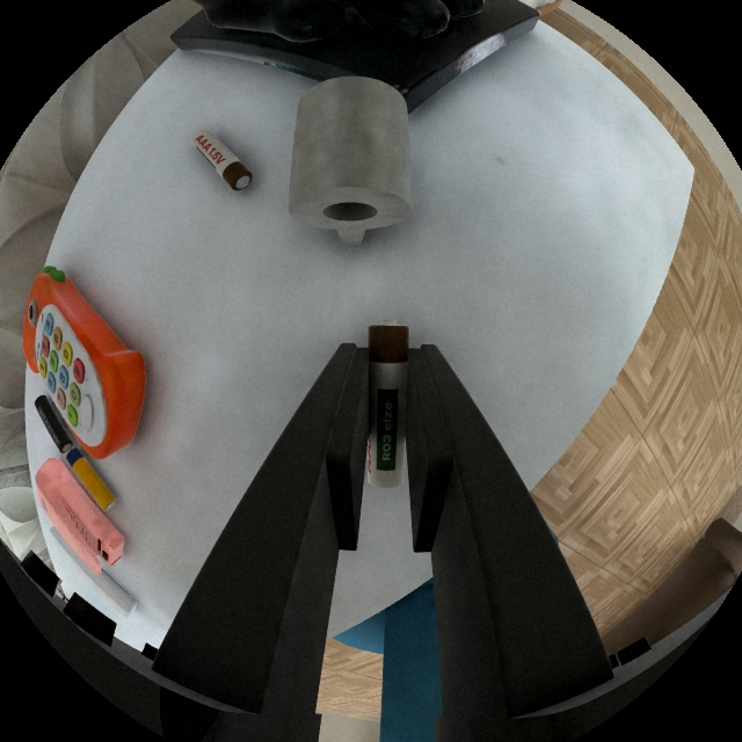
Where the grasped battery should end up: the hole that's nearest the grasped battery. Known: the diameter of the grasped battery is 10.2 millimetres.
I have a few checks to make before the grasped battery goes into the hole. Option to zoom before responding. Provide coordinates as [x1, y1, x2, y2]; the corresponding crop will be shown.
[180, 160, 590, 570]
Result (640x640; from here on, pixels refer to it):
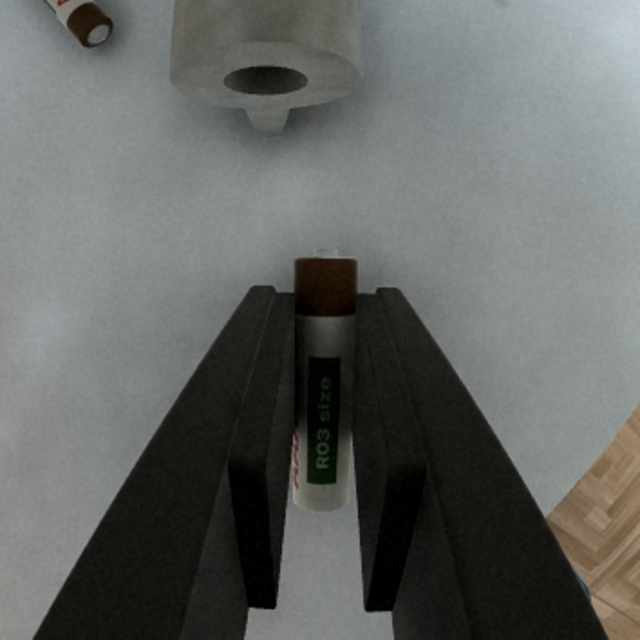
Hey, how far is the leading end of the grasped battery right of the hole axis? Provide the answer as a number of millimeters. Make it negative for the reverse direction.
+9
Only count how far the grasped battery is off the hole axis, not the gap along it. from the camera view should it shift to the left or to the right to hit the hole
to the left
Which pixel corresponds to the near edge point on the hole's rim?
x=262, y=65
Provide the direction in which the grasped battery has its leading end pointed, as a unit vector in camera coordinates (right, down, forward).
[0.01, -0.98, -0.19]
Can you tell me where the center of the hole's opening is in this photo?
x=265, y=81
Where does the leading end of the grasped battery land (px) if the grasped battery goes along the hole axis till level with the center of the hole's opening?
x=324, y=86
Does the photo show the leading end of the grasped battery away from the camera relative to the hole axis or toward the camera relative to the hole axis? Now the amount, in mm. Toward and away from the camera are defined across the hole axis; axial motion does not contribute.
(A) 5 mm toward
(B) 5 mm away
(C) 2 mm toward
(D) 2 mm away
D
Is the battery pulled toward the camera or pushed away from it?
pushed
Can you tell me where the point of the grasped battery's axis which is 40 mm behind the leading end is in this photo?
x=321, y=479
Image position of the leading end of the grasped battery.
x=326, y=248
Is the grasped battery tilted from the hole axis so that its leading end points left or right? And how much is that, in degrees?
right, 1°
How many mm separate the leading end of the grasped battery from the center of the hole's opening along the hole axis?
27 mm
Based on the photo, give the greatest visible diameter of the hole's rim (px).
85 px
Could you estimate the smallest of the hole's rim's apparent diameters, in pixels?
29 px
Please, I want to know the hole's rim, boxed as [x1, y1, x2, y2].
[223, 65, 308, 95]
